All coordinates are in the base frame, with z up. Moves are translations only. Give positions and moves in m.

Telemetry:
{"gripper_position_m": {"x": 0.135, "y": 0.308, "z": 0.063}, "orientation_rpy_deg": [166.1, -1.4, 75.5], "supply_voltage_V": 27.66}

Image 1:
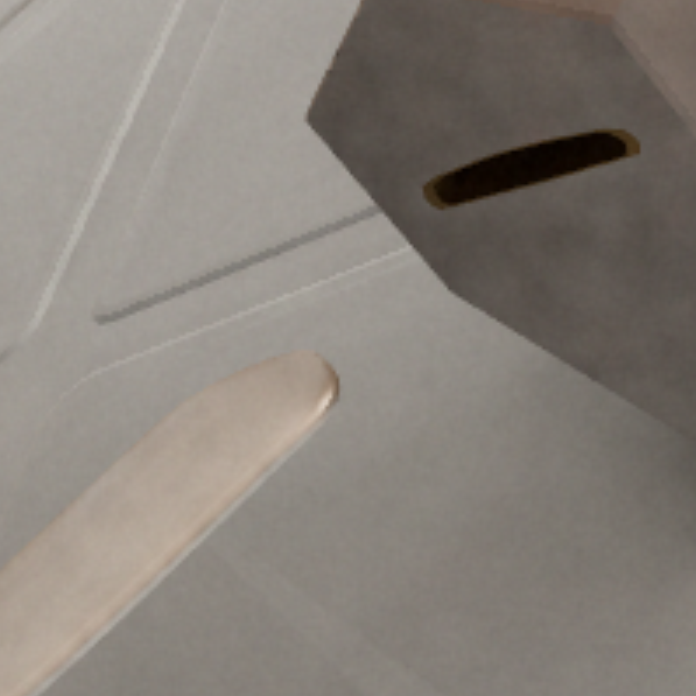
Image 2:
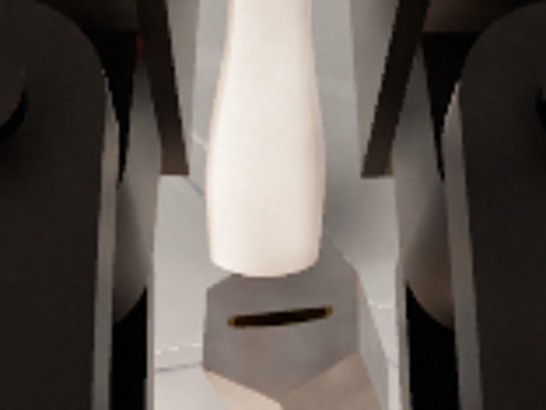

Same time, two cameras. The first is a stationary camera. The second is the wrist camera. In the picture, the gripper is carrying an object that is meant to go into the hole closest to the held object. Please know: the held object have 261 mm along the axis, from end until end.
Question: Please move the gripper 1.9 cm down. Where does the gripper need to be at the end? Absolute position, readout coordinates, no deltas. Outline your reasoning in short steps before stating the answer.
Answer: Now at {"x": 0.135, "y": 0.308, "z": 0.063}
Move by {"x": 0.000, "y": 0.000, "z": -0.019}
x: 0.135 + 0.000 = 0.135
y: 0.308 + 0.000 = 0.308
z: 0.063 - 0.019 = 0.044
Final answer: {"x": 0.135, "y": 0.308, "z": 0.044}
